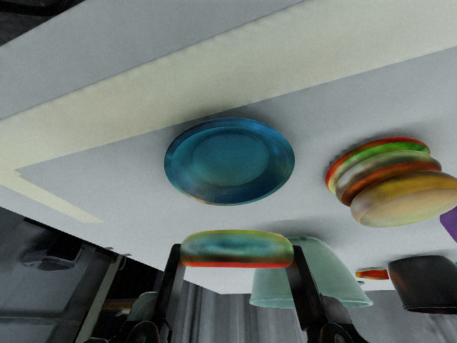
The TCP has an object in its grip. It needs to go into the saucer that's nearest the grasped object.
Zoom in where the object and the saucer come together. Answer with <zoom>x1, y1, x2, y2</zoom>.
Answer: <zoom>90, 60, 340, 310</zoom>
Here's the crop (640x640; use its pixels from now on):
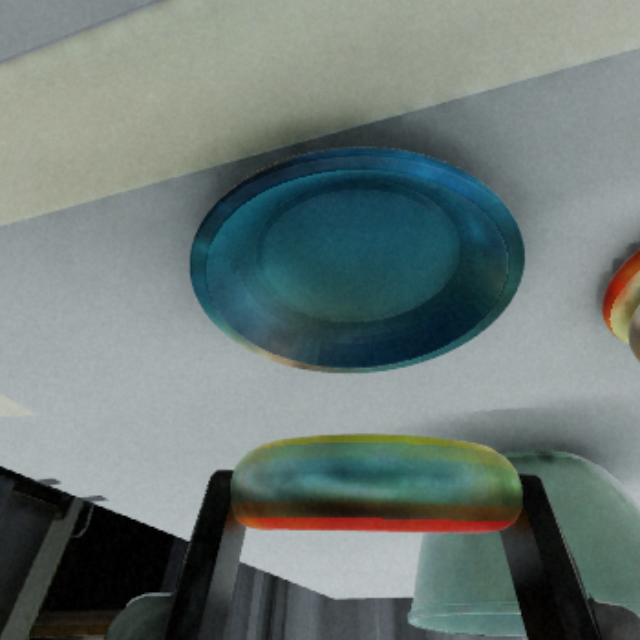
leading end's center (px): (374, 450)
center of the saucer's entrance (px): (355, 291)
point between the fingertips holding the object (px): (374, 467)
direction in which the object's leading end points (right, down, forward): [0.02, -0.87, 0.48]
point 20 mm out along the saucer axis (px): (355, 345)
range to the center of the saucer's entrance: 12.8 cm
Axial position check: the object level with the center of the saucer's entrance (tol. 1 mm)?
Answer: no
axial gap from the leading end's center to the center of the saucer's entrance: 40.0 mm
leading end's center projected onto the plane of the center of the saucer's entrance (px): (371, 334)
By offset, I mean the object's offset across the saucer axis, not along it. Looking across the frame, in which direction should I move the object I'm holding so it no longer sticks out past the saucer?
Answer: To the left.
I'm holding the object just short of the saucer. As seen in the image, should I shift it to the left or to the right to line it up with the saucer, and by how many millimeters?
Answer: To the left, 5.1 mm
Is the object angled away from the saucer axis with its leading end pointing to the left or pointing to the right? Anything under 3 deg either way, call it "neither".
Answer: neither
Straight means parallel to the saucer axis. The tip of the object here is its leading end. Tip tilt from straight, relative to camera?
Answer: 13.8° toward the camera.
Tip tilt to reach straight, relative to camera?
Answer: 13.8° away from the camera.
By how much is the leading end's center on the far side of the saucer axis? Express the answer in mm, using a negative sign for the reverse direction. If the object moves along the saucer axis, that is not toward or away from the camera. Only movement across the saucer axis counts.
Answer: 22.3
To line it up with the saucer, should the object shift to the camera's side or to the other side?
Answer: the camera's side
